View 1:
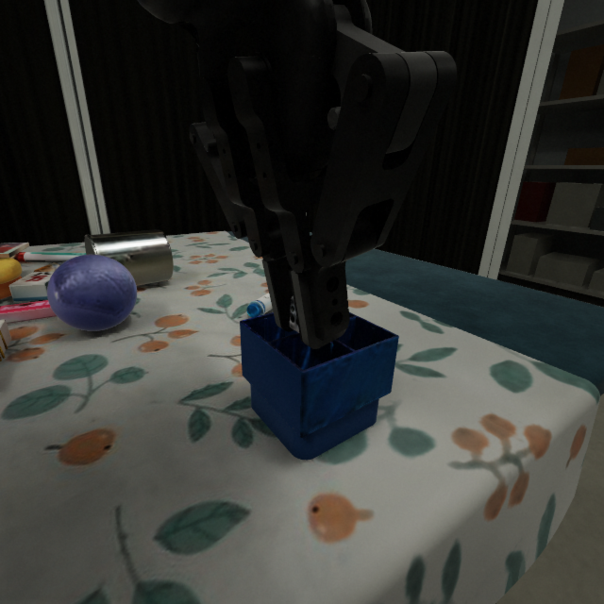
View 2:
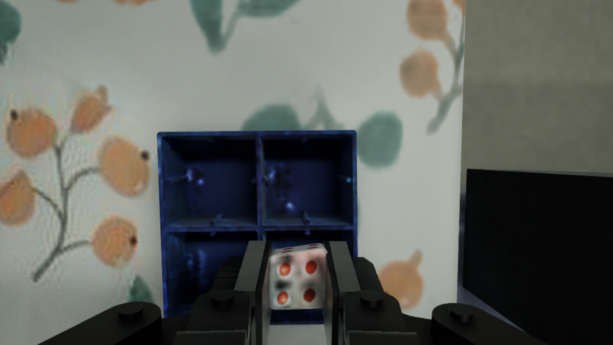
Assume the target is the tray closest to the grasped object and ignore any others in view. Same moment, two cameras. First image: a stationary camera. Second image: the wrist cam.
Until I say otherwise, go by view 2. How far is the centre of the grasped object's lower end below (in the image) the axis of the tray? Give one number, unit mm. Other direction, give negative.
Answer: -3.0
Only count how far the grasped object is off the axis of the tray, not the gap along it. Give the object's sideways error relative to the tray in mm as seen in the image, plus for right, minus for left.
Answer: -3.5 mm
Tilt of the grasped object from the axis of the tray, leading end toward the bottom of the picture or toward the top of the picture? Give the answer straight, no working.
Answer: down
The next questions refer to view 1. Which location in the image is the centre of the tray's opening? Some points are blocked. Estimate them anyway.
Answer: (310, 346)
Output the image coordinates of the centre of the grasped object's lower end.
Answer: (311, 330)
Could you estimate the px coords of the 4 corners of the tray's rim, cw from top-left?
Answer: (269, 342), (315, 328), (353, 351), (303, 369)
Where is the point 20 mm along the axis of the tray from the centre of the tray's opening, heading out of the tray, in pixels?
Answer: (311, 308)
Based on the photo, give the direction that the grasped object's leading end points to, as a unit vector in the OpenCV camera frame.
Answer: [-0.07, 0.95, 0.31]
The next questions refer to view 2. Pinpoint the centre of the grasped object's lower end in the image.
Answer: (297, 270)
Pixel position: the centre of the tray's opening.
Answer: (308, 275)
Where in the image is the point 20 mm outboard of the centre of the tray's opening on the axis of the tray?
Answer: (311, 291)
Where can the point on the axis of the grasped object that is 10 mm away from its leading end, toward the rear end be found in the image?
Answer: (298, 275)
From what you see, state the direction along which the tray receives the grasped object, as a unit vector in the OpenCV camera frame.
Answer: [-0.04, -0.03, 1.00]
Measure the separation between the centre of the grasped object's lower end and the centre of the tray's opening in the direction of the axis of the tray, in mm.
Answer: 6.5
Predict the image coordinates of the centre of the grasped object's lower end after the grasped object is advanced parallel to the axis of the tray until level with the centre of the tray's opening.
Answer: (297, 266)
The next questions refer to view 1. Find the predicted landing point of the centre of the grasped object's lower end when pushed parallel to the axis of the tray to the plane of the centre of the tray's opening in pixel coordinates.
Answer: (311, 342)
